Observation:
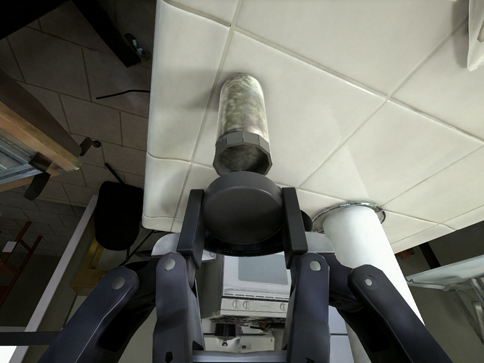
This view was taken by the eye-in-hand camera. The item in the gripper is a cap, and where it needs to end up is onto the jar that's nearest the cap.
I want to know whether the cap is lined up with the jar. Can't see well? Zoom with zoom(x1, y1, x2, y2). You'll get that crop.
zoom(170, 110, 330, 270)
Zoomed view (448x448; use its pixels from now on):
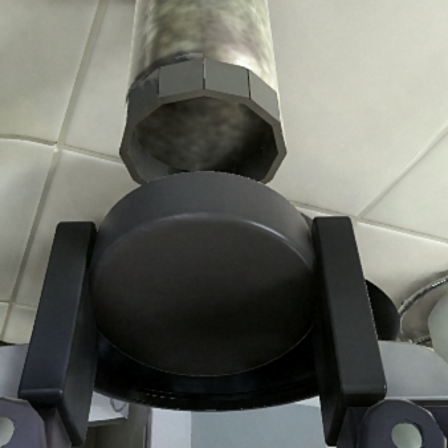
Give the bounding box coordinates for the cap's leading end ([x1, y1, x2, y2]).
[95, 169, 313, 330]
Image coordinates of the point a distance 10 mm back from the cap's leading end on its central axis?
(204, 295)
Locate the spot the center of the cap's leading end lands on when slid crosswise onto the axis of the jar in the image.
(203, 259)
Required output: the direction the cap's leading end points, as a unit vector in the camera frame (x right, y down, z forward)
[0.00, -0.62, 0.78]
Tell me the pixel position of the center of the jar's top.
(202, 153)
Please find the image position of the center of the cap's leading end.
(204, 259)
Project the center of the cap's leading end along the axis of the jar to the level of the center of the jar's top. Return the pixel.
(203, 154)
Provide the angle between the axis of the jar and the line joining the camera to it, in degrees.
48°
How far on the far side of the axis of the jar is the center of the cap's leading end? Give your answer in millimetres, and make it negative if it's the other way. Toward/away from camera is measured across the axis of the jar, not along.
0.1
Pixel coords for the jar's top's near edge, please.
(202, 89)
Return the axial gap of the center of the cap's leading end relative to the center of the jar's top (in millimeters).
29.4 mm
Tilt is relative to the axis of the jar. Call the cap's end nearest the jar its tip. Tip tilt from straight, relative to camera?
14° away from the camera.
